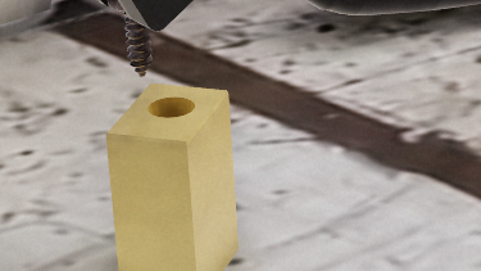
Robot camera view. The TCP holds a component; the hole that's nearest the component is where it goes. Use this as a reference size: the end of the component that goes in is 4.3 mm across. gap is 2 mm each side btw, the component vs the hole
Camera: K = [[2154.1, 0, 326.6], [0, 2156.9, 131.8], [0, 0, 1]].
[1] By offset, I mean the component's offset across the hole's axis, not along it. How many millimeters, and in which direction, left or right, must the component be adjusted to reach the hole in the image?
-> 5 mm, right
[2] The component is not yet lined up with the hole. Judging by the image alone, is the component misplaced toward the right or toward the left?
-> Toward the left
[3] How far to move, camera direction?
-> 4 mm toward the camera.
